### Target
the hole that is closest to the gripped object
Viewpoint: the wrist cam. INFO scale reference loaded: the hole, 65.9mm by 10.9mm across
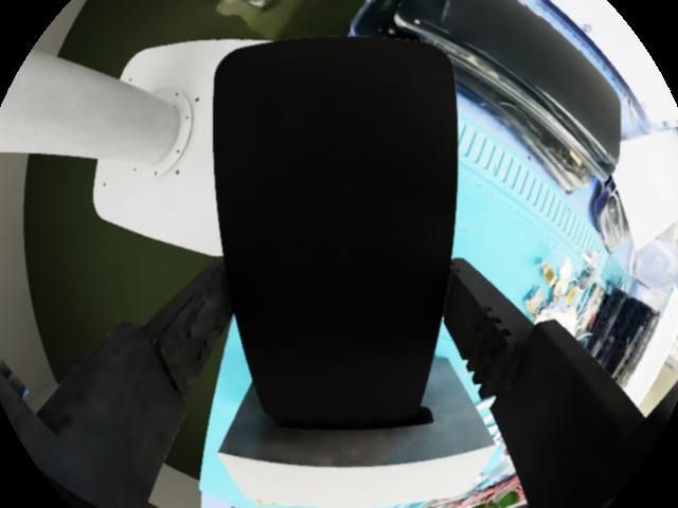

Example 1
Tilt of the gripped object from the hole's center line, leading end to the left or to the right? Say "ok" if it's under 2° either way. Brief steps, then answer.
Leading end at [340, 418]
50 mm back along its center line: [338, 318]
If it were straight, that would be at [336, 309]
The difference has a component of 2.4 px to the right
At about 3.37 px/mm, that's 2.4 / 3.37 = 0.7 mm
Its back end leans asin(0.7 / 50) = 1° that way, so its leading end points to the left
So: ok
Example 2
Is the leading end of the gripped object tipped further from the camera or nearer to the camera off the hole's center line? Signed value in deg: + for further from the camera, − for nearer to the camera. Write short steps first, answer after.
If it were straight, the gripped object would be seen about 41° from end-on
It's seen about 35° from end-on
Its back end leans 41 - 35 = 6° nearer to the camera, so its leading end points further from the camera
So: 6
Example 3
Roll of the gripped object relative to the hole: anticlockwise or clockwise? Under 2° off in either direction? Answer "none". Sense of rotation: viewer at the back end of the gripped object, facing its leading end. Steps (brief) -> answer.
Across its leading end, its midline runs from [274, 415] to [407, 415]
Matched to the hole, that would run from [274, 415] to [408, 415]
So it's rolled about 1° anticlockwise
So: none
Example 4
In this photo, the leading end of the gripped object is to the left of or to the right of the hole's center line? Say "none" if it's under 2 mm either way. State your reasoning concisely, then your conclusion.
Leading end at [340, 418], hole at [353, 420]
Gap along the axis ≈ 1.6 mm
Pushed straight in, it lands at [341, 421]
Its miss has a component of 12.3 px to the left
Scale that way ≈ 2.47 px/mm
Offset = 12.3 / 2.47 = 5.0 mm
So: left
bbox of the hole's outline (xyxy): [273, 406, 432, 430]
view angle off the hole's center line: 40°
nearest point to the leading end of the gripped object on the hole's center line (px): [353, 417]
